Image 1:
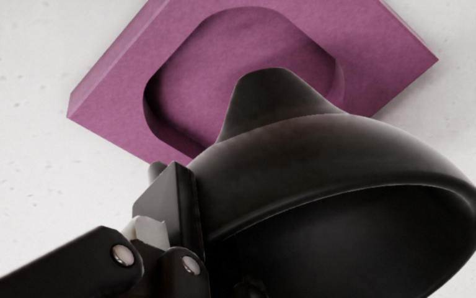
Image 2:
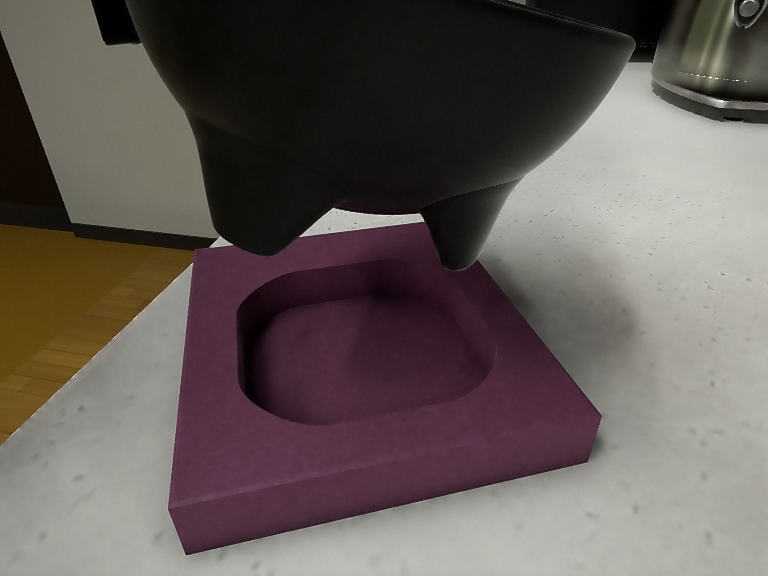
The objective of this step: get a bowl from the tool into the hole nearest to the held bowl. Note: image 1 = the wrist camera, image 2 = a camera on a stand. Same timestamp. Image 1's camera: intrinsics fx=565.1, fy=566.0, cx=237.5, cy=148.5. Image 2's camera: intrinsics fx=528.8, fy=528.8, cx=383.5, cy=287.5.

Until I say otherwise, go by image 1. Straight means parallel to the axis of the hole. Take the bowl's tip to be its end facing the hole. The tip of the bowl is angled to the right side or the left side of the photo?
It is angled to the left side.
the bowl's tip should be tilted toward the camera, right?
no
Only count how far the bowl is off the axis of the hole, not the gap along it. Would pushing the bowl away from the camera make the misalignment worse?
No
